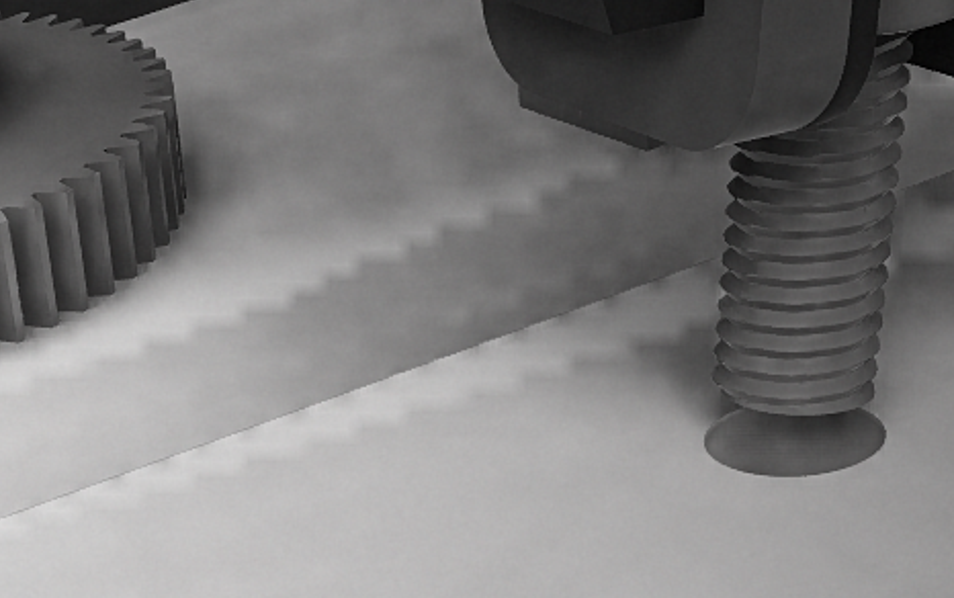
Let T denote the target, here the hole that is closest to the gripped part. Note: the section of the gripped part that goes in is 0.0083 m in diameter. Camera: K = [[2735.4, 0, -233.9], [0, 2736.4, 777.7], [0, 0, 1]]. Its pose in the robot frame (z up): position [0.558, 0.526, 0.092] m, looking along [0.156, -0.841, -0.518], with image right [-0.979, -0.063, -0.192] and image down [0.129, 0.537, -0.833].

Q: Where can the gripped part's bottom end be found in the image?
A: (791, 388)
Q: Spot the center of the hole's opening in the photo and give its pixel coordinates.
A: (794, 435)
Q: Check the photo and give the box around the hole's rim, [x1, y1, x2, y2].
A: [706, 397, 883, 473]
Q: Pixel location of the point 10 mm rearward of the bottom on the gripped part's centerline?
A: (809, 206)
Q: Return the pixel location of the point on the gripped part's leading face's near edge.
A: (792, 417)
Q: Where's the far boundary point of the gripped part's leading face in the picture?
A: (791, 361)
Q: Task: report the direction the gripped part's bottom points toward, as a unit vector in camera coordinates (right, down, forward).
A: [0.09, 0.88, 0.47]
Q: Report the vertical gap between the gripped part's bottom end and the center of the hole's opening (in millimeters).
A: 2.5 mm
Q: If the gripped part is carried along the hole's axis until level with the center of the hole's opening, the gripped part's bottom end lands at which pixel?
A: (791, 431)
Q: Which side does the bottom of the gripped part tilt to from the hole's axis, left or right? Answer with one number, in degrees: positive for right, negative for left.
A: -5
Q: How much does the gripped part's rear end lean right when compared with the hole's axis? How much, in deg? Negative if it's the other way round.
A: 5
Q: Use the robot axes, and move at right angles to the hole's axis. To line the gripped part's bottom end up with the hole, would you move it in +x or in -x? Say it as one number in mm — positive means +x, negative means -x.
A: 0.0
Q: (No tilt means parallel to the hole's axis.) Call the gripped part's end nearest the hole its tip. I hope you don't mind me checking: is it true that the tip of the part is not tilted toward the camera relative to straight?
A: No
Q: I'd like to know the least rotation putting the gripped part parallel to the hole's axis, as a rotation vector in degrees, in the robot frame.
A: [-4, 6, 0]
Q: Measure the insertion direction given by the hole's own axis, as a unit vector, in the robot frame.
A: [0.00, 0.00, -1.00]
